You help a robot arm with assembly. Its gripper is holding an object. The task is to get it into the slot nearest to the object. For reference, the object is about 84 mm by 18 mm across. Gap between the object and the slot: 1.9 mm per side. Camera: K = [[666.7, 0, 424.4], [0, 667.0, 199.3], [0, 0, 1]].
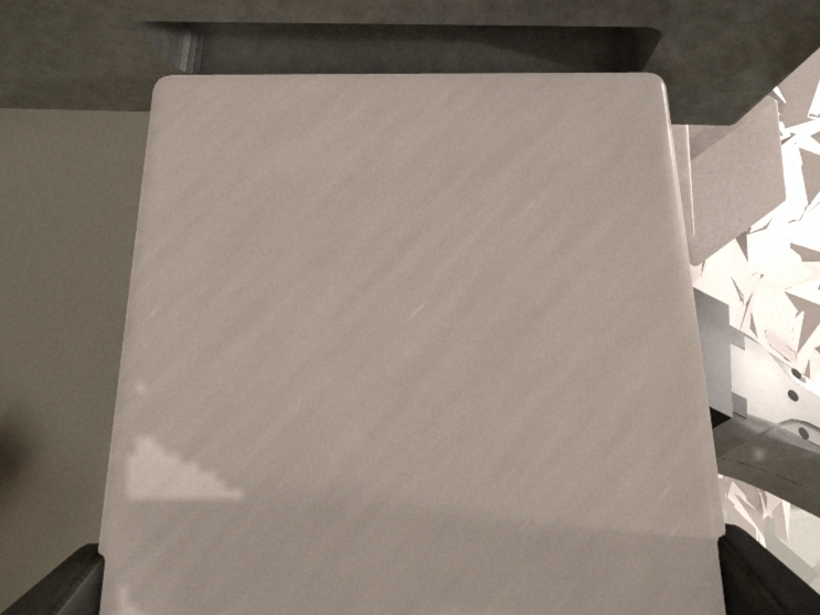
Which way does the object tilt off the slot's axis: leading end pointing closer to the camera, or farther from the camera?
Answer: Farther
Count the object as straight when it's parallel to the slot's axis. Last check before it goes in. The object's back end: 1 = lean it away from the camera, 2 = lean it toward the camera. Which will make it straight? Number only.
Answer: 1
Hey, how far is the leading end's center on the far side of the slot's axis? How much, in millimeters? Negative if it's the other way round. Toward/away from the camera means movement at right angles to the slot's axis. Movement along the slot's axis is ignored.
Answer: 0
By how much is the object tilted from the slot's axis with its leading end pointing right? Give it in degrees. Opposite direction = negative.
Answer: -4
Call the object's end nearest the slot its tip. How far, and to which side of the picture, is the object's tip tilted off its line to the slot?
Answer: 4° to the left
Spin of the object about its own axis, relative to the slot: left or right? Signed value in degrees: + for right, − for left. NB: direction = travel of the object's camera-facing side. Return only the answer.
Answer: 5
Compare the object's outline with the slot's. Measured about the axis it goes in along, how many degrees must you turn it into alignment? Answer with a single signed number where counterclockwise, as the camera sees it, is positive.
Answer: +5 degrees
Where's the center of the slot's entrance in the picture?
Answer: (395, 53)
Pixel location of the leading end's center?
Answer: (411, 92)
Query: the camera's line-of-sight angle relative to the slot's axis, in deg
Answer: 65
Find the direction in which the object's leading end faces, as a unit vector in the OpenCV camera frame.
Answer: [-0.01, -0.95, 0.30]
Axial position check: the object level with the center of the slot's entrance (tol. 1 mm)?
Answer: No
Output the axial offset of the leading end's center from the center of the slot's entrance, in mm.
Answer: 7
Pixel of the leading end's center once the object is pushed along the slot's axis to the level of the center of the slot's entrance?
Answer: (413, 54)
